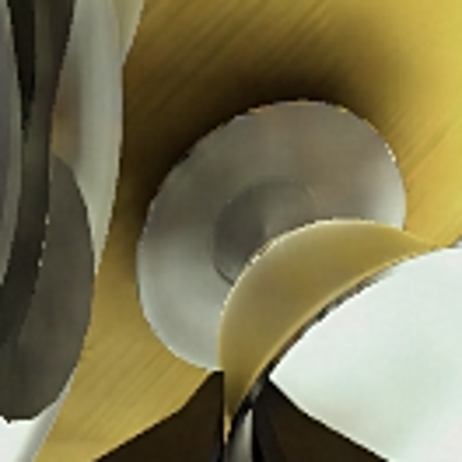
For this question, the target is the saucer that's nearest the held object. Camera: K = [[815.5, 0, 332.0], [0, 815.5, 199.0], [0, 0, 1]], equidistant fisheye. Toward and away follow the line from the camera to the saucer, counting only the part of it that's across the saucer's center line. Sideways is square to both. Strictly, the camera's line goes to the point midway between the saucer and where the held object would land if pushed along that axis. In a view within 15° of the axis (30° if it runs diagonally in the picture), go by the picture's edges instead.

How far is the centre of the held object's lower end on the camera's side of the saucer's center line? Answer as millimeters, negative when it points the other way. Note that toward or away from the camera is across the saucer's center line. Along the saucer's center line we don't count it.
9.9

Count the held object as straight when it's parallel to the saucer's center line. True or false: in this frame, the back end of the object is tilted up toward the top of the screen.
False

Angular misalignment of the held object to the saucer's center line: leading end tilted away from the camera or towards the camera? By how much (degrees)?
5° towards

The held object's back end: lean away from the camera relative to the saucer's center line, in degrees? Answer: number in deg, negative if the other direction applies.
5

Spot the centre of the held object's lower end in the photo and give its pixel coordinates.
[293, 283]

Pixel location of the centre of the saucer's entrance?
[281, 247]

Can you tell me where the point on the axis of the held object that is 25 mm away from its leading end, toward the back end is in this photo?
[339, 339]

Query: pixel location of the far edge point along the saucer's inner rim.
[351, 316]

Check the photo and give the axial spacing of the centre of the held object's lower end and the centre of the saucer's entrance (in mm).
26.6

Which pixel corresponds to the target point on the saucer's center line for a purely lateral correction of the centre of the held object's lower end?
[325, 289]

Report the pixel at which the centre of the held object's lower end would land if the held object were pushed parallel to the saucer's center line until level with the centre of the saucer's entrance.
[251, 241]
